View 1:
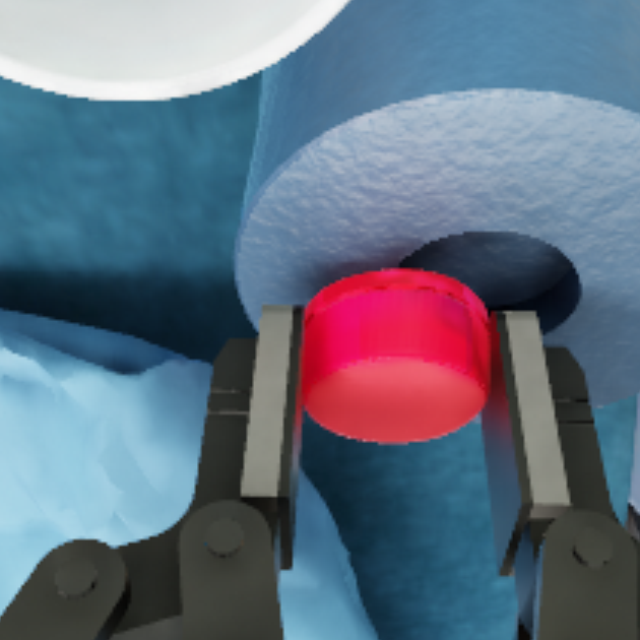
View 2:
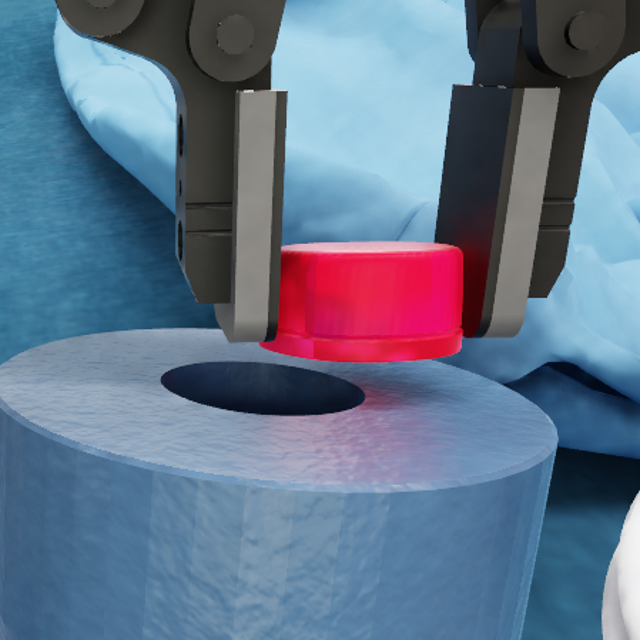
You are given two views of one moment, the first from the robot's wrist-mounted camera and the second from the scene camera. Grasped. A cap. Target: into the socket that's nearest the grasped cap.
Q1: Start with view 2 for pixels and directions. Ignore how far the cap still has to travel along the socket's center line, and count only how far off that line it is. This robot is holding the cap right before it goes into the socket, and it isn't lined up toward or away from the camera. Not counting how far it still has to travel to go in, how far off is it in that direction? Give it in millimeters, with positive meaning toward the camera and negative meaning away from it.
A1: -4.9 mm

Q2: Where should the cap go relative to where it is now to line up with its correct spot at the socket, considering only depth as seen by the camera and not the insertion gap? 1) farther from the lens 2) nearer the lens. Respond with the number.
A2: 2

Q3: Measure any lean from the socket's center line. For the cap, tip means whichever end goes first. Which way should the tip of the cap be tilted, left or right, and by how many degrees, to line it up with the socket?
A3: Left, 4.1 degrees

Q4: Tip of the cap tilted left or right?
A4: Right

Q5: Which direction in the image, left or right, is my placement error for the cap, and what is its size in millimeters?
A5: Right, 14.5 mm

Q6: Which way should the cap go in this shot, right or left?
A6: It should go left.

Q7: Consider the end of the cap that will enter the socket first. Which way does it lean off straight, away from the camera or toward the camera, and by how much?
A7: Toward the camera, 3.4°
